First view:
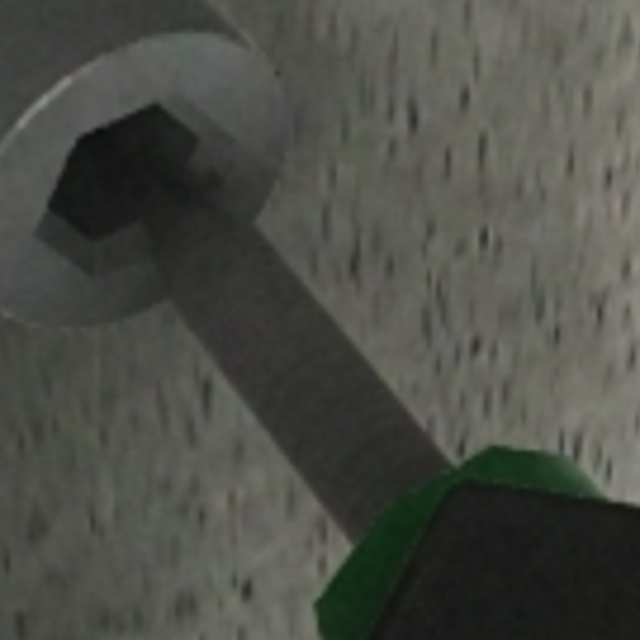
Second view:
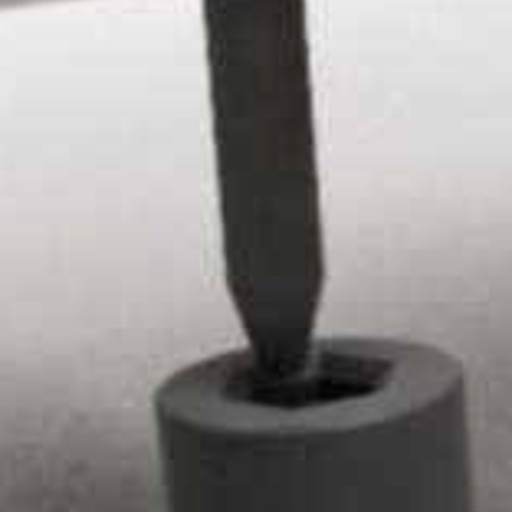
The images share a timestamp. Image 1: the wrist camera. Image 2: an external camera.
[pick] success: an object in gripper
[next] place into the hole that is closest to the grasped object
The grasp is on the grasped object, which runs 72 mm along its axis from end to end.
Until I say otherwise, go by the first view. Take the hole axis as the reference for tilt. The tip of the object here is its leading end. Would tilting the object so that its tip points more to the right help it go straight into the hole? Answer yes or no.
no

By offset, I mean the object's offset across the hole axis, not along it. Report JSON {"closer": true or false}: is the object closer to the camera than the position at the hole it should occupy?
{"closer": false}

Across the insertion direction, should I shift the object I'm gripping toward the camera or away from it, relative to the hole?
I should shift it toward the camera.

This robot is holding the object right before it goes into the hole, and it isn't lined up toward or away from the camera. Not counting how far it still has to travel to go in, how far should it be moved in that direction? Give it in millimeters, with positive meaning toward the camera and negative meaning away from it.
+2 mm

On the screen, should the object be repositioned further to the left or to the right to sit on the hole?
It should be repositioned further to the left.
